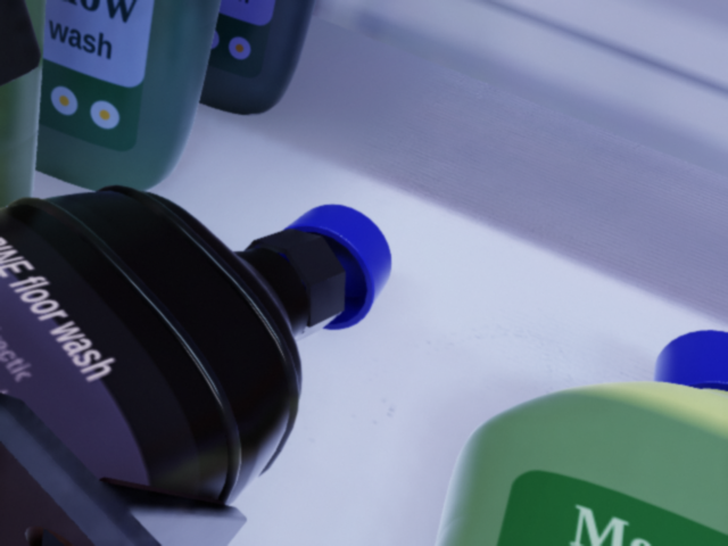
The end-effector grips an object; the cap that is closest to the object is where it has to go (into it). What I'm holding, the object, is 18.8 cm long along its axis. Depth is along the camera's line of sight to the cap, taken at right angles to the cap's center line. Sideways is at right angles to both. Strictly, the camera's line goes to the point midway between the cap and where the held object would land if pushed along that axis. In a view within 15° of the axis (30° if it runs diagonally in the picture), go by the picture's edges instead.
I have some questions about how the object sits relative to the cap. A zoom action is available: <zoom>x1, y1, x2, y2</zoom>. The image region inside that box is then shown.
<zoom>0, 90, 450, 540</zoom>
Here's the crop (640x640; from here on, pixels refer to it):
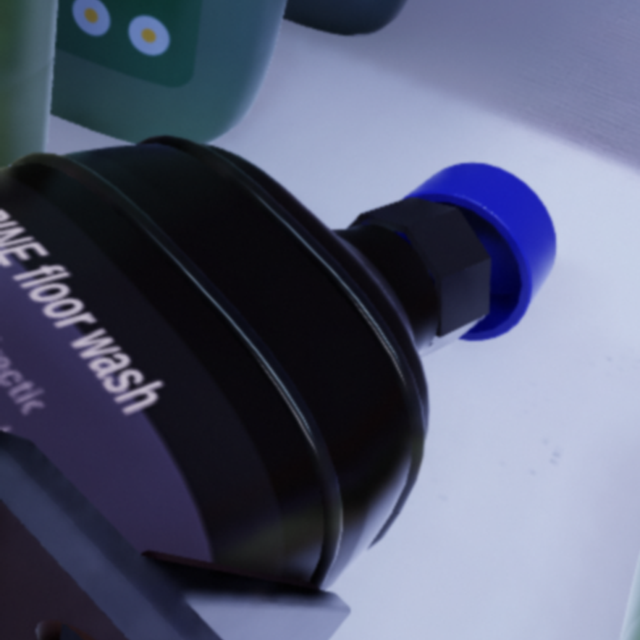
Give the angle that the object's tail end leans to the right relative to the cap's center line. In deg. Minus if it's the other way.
-17
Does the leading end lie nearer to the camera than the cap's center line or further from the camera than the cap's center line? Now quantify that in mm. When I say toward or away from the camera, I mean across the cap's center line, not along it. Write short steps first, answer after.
Leading end at x=434, y=268, cap at x=451, y=269
Gap along the axis ≈ 9.5 mm
Pushed straight in, it lands at x=457, y=244
Its miss has a component of 21.4 px nearer to the camera
Scale that way ≈ 4.07 px/mm
Offset = 21.4 / 4.07 = 5.3 mm
=> Nearer, 5.3 mm
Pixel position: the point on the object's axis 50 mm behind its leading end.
x=215, y=358
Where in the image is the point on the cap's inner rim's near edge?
x=492, y=225
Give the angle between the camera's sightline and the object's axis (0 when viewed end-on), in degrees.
44°
